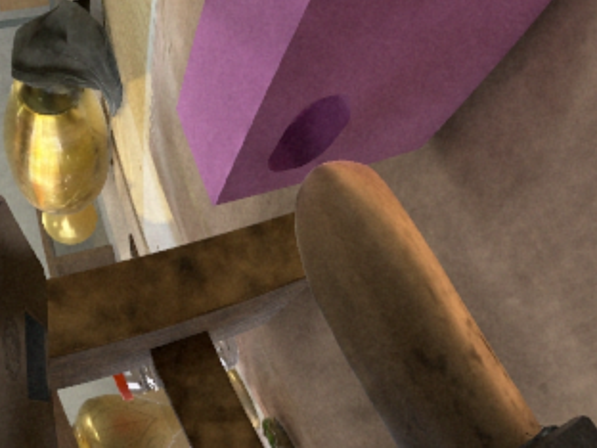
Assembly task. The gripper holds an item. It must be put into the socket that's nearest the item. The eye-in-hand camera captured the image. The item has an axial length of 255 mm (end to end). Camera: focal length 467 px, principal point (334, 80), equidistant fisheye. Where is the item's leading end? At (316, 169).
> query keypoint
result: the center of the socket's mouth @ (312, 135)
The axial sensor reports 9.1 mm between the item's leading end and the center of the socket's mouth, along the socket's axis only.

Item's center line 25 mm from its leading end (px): (369, 263)
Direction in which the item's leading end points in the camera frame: [-0.46, -0.75, 0.47]
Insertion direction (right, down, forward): [-0.45, -0.76, 0.47]
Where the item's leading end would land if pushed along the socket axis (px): (300, 138)
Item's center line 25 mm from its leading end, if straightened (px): (368, 264)
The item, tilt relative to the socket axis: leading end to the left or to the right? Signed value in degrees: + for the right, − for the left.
-1
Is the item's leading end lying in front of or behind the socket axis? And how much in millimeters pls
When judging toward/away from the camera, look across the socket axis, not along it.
2.0 mm in front
